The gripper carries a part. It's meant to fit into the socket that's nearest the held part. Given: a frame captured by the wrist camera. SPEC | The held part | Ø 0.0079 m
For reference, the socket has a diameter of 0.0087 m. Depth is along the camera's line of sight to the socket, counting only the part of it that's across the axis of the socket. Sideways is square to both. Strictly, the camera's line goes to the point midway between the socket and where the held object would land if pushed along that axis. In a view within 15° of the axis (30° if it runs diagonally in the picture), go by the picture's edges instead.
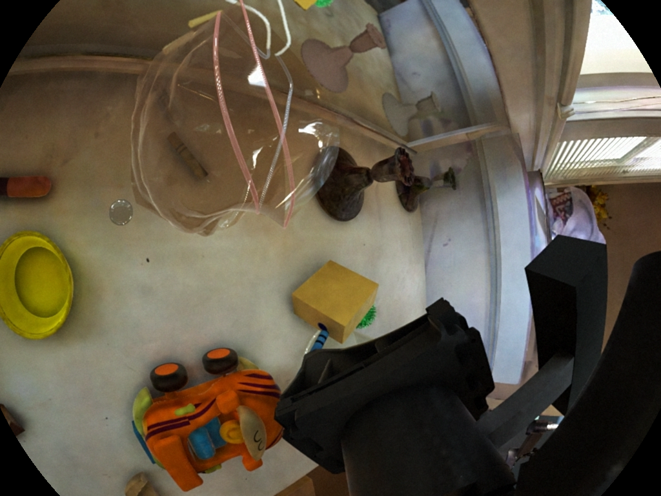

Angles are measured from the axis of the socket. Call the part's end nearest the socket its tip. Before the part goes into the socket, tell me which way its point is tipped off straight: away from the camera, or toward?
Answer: Away
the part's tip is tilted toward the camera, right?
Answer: no
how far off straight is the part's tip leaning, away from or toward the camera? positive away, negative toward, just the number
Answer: +13.7°
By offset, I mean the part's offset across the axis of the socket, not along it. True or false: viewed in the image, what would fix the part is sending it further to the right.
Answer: False
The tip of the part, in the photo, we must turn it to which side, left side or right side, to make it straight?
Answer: right
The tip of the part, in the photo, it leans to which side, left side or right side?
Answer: left
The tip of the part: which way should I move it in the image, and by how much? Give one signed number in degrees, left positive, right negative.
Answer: -10.6°
